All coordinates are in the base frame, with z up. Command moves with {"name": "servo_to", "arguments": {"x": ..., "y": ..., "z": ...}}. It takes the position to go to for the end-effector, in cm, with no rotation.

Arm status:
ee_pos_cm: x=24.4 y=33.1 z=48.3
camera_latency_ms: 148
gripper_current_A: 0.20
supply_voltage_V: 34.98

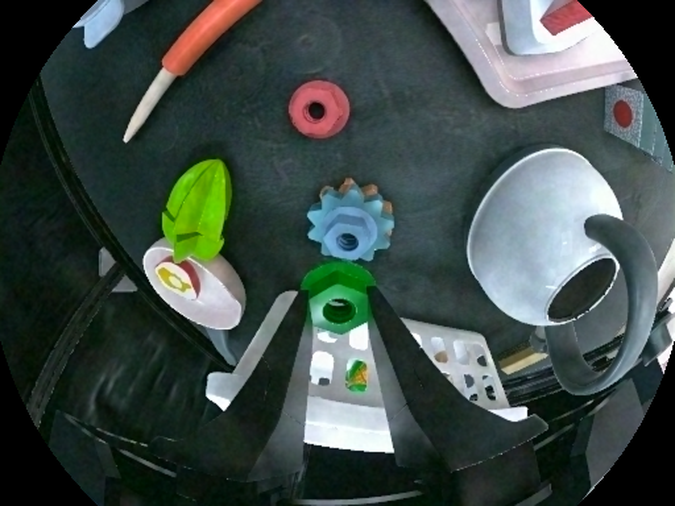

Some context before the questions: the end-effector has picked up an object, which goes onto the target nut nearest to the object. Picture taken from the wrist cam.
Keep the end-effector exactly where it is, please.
{"name": "servo_to", "arguments": {"x": 24.4, "y": 33.1, "z": 48.3}}
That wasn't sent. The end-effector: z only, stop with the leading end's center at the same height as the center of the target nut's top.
{"name": "servo_to", "arguments": {"x": 24.4, "y": 33.1, "z": 44.6}}
